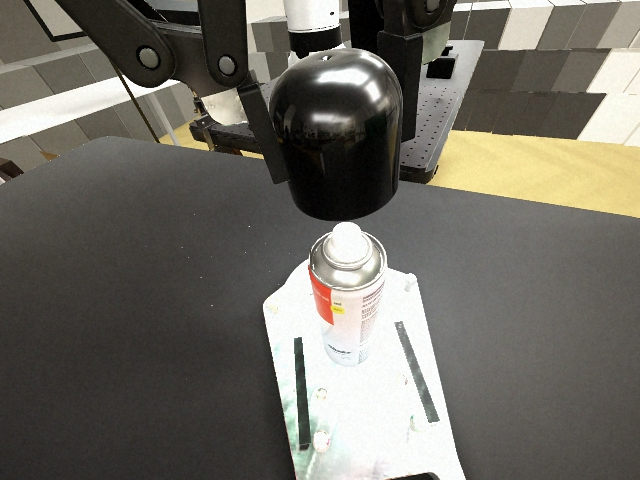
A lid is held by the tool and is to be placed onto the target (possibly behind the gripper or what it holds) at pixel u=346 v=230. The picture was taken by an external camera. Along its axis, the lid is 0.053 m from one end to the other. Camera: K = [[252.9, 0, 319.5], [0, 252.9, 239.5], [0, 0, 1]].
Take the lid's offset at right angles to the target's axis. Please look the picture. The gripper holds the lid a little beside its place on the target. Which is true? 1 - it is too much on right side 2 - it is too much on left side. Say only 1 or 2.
2

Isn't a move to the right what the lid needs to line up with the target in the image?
Yes

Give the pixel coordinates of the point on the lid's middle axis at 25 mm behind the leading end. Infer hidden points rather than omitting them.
[336, 135]

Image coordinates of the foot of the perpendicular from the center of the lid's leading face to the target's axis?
[345, 185]

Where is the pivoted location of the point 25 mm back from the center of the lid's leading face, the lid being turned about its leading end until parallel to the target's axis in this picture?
[341, 132]

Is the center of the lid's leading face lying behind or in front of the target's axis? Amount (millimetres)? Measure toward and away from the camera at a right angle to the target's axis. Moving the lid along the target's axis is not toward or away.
2.3 mm behind

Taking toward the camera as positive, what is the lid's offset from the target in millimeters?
-2.3 mm

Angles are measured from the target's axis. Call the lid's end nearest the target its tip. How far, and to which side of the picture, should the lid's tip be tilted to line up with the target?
5° to the left

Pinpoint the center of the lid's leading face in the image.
[343, 182]

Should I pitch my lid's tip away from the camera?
No.

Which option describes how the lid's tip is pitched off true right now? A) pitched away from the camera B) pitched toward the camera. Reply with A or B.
A

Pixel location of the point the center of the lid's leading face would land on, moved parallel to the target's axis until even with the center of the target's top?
[344, 228]

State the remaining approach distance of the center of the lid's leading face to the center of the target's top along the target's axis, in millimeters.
31.4 mm

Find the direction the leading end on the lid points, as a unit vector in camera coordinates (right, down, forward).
[0.18, 0.63, 0.76]

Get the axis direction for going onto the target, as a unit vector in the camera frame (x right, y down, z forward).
[0.09, 0.68, 0.73]

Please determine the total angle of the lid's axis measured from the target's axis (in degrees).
6
